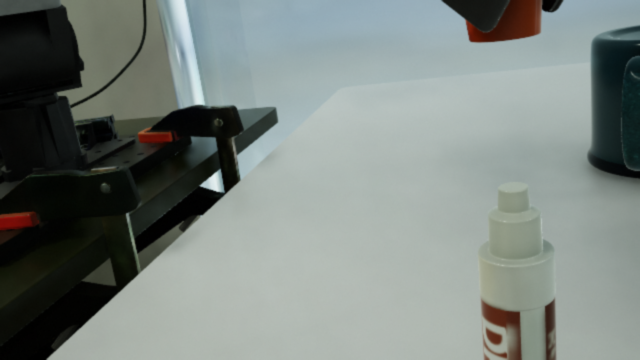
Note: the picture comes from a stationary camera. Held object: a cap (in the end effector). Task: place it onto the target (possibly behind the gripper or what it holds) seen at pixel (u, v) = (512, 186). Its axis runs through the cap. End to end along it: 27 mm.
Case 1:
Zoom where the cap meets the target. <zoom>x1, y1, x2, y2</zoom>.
<zoom>340, 0, 600, 260</zoom>
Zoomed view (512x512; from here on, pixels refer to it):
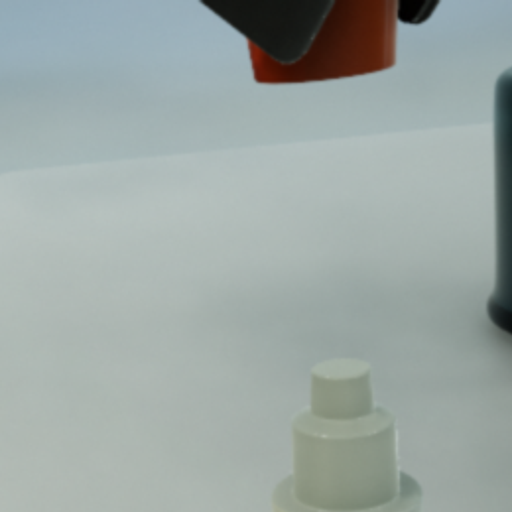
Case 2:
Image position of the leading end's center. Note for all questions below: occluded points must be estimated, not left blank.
(324, 73)
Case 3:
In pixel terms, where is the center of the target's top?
(340, 366)
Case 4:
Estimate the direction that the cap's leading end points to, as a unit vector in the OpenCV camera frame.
[0.14, 0.95, 0.27]
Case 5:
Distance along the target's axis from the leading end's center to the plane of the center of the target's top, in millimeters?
32.5 mm
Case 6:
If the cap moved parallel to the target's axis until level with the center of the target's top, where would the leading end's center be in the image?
(340, 353)
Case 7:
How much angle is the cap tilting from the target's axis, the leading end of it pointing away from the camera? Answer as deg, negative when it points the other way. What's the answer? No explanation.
-1
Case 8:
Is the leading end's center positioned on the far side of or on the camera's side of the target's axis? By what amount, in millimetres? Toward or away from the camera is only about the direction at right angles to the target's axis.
Far side, 4.9 mm
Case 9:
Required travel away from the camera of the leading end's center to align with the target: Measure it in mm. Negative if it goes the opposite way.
-4.9
